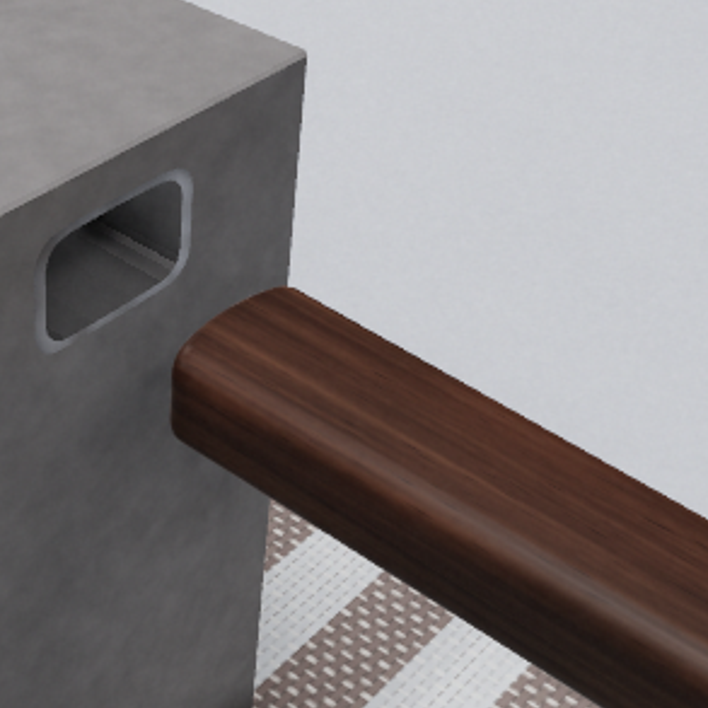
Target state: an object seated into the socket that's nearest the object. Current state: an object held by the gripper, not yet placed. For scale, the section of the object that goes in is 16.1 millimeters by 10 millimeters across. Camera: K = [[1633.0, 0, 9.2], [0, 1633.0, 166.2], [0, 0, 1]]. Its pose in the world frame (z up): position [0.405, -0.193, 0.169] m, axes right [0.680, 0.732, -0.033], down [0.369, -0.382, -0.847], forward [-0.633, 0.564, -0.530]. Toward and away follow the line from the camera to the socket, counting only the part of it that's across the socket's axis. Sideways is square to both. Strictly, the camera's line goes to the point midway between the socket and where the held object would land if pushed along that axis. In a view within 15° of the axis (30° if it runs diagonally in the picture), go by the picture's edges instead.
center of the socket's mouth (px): (115, 259)
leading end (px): (216, 350)
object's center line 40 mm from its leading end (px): (640, 604)
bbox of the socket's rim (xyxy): [45, 181, 182, 339]
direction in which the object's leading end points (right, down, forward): [-0.67, -0.38, 0.63]
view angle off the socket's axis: 56°
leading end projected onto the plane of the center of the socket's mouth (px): (119, 294)
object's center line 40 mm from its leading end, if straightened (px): (644, 598)
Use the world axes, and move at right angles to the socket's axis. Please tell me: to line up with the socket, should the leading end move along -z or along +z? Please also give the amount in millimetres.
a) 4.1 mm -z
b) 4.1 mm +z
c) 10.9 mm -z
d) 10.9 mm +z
b
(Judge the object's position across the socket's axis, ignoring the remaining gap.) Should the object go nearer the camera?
Yes
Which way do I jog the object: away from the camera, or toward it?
toward
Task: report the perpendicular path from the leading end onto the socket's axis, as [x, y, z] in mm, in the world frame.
[0.0, -0.5, 4.1]
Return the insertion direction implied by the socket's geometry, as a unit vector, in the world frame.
[-1.00, 0.00, 0.00]
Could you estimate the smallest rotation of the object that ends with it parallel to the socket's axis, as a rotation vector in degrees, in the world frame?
[0, -1, 1]
